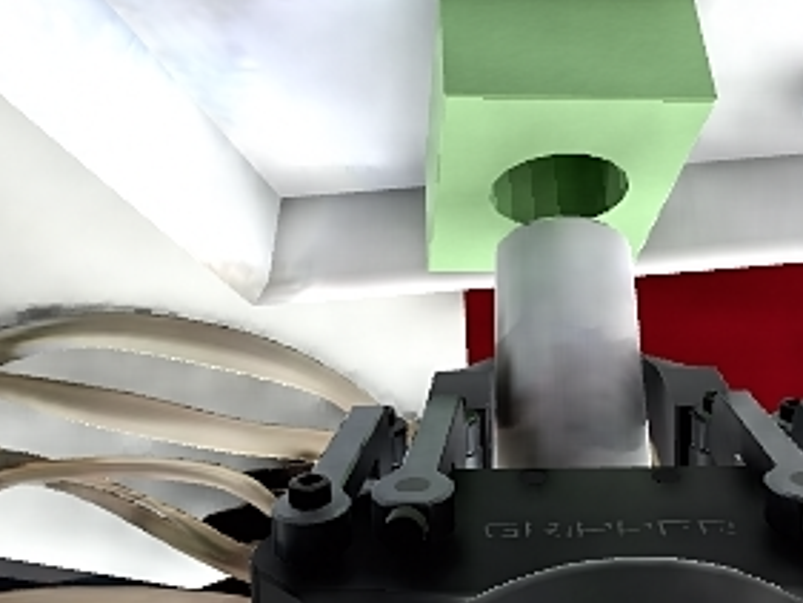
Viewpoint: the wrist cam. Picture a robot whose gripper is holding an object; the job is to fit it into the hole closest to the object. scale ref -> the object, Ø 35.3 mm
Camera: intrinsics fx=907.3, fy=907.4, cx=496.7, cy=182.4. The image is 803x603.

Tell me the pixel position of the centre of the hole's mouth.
x=559, y=192
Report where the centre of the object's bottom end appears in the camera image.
x=562, y=245
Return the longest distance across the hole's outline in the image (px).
141
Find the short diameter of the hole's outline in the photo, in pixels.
72
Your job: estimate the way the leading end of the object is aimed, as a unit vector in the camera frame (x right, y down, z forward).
[-0.01, -0.85, 0.53]
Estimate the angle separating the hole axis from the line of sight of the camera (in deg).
59
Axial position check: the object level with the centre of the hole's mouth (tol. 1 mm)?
No
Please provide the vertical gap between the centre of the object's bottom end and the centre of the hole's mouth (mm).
15
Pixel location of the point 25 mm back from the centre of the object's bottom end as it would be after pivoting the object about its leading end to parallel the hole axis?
x=572, y=333
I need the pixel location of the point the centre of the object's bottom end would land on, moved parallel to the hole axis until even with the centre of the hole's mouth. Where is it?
x=556, y=195
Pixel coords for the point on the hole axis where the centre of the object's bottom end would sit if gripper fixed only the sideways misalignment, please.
x=564, y=241
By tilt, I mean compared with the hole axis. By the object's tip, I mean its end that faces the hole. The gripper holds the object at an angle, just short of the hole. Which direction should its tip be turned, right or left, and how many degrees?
Left, 3 degrees
